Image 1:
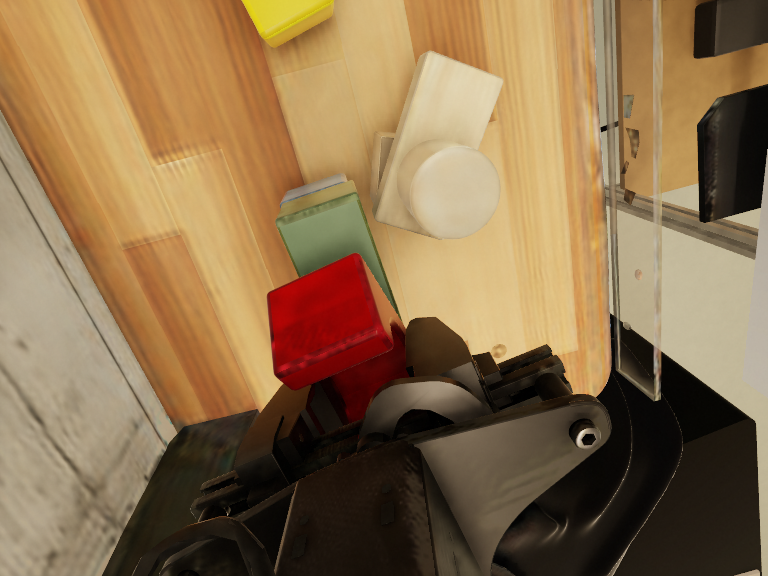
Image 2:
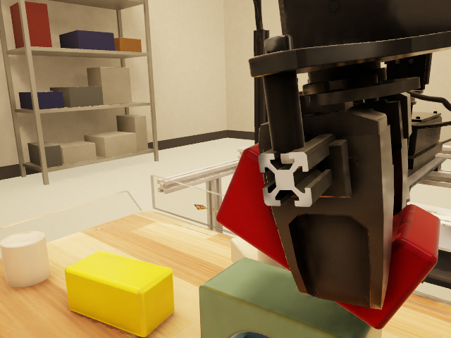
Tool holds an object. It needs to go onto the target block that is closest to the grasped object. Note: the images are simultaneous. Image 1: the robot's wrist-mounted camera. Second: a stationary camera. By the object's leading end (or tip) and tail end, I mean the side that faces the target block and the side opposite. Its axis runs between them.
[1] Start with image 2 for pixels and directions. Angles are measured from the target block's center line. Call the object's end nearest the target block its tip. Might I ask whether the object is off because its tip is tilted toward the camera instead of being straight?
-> No
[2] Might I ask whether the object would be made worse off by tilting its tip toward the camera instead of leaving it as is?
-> No
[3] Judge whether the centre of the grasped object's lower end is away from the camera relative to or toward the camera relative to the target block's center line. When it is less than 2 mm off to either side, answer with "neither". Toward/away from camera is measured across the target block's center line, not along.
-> toward
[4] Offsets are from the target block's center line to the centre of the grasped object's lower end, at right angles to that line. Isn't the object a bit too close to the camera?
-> Yes
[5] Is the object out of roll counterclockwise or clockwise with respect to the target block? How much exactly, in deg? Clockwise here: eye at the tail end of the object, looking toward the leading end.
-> counterclockwise, 7.1 degrees
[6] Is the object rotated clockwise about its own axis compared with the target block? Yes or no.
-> no
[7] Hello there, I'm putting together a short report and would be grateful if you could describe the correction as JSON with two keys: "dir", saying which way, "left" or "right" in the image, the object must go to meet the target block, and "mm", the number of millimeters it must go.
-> {"dir": "left", "mm": 5.8}
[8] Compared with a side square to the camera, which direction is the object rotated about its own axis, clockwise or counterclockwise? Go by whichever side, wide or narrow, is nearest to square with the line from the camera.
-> clockwise
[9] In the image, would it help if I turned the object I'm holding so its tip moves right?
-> Yes
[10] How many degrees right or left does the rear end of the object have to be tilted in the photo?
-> 22.9° left.
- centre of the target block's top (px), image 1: [346, 285]
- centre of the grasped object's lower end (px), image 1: [352, 324]
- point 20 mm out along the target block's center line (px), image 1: [348, 308]
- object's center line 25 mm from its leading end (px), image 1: [368, 389]
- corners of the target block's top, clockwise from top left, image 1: [272, 222], [357, 192], [409, 340], [336, 365]
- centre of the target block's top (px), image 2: [287, 290]
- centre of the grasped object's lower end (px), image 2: [304, 252]
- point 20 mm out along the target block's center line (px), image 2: [287, 239]
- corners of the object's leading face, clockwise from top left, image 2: [212, 221], [251, 194], [393, 282], [379, 335]
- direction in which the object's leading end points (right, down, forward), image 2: [-0.32, 0.83, 0.45]
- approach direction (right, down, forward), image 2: [0.03, 0.97, 0.22]
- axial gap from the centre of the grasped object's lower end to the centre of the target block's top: 17.2 mm
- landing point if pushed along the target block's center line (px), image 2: [303, 297]
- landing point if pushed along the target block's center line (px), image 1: [350, 302]
